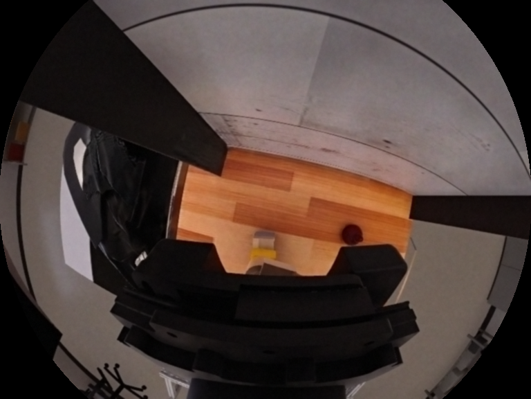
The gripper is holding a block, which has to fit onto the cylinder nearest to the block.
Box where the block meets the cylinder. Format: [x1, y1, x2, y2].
[230, 210, 340, 320]
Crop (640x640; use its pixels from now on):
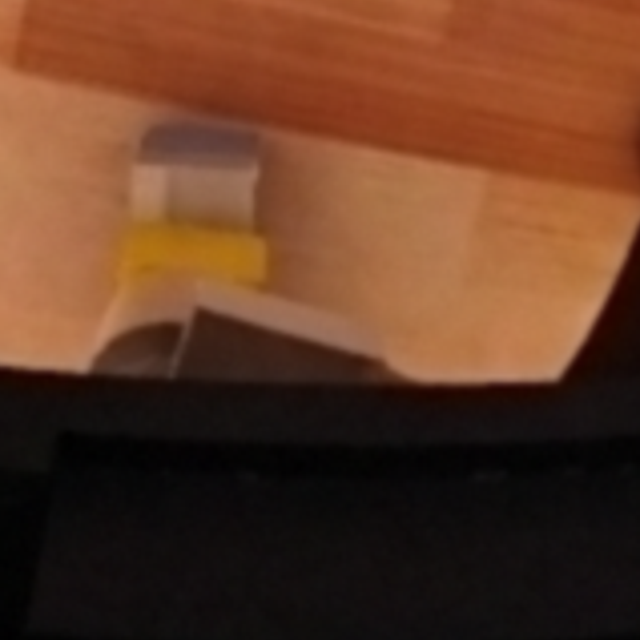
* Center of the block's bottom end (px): [263, 380]
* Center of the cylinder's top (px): [171, 403]
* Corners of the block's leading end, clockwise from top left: [202, 273], [381, 326], [320, 478], [148, 428]
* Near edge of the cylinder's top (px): [178, 319]
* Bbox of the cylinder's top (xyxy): [79, 320, 264, 481]
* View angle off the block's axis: 24°
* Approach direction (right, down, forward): [0.05, -0.01, 1.00]
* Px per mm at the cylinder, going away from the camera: 5.3
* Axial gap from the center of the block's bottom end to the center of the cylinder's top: 3.2 mm
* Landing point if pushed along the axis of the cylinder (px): [263, 372]
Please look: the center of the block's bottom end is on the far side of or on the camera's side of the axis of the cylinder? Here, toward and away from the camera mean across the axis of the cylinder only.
Camera's side
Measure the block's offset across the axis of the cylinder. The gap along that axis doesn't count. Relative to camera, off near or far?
Near
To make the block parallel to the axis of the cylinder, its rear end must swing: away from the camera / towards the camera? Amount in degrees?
0°
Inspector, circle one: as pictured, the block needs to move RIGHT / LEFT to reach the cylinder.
Left
